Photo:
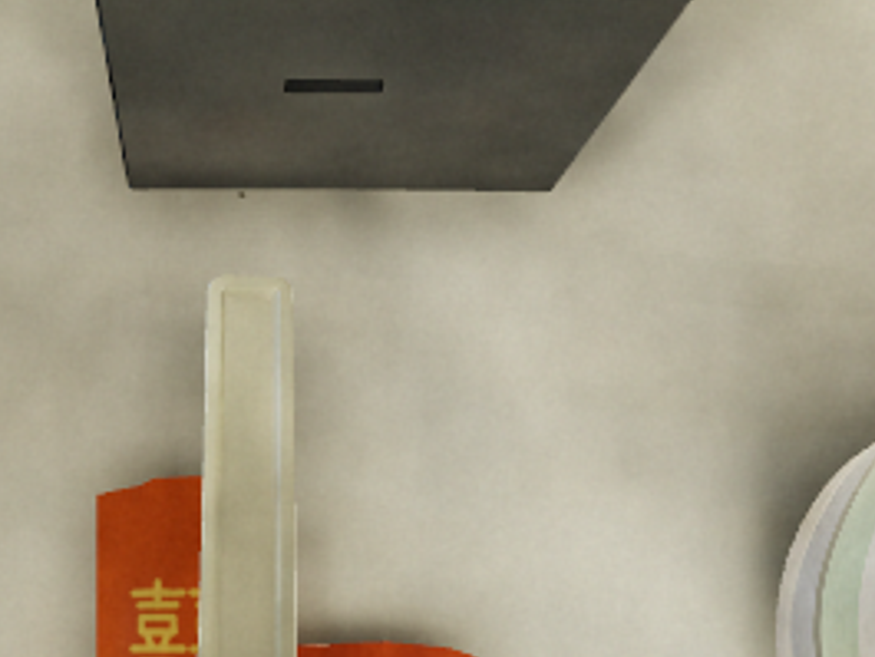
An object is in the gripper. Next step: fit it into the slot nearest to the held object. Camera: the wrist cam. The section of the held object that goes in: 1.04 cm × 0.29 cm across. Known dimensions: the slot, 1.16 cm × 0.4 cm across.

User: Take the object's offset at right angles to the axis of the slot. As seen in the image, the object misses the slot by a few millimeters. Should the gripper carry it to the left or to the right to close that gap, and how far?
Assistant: To the right, 10.1 mm

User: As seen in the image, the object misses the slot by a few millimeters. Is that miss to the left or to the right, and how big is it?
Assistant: To the left, 10.1 mm

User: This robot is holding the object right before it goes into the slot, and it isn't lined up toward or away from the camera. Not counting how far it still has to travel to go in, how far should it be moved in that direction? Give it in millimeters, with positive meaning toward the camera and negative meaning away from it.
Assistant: +1.8 mm

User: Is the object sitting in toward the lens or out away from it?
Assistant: out

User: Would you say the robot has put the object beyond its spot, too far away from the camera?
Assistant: Yes
